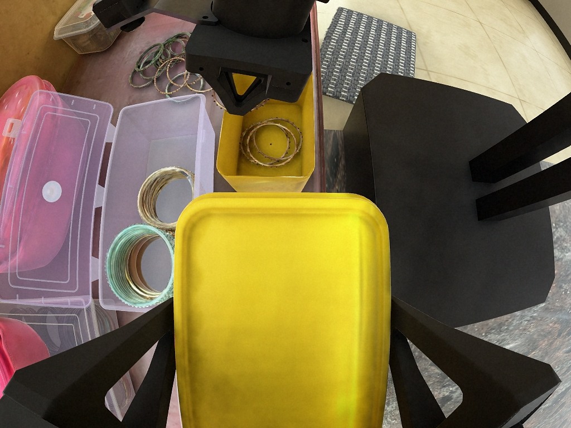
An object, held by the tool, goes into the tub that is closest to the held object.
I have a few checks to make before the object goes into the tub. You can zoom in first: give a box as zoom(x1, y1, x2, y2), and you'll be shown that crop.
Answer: zoom(110, 10, 350, 250)
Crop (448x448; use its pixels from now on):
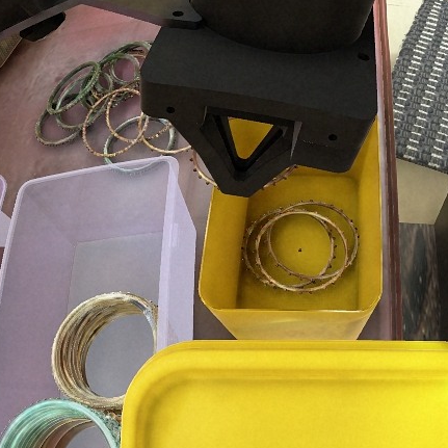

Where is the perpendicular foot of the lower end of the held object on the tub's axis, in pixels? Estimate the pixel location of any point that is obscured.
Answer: (295, 187)

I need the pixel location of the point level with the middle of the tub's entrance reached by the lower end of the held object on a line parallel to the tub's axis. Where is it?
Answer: (247, 155)

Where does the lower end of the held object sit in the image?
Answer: (246, 150)

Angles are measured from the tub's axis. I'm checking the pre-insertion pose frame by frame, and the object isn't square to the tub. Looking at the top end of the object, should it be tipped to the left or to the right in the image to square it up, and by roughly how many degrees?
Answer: To the left, about 3°

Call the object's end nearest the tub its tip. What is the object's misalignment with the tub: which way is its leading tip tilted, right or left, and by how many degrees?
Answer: Left, 3 degrees

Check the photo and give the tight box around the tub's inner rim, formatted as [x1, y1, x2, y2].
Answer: [198, 102, 379, 314]

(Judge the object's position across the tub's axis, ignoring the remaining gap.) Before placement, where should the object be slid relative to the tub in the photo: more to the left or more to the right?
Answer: It should be slid more to the right.

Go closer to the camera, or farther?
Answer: Closer.

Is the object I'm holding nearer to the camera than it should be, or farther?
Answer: It's farther than it should be.

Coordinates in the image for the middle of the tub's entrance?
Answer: (295, 192)

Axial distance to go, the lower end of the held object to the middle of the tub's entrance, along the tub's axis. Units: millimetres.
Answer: 4.0 mm

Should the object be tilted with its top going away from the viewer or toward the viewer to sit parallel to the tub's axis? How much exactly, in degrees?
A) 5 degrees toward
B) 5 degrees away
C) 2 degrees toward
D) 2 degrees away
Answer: A

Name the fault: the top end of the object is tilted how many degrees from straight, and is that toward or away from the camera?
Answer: 5 degrees away from the camera
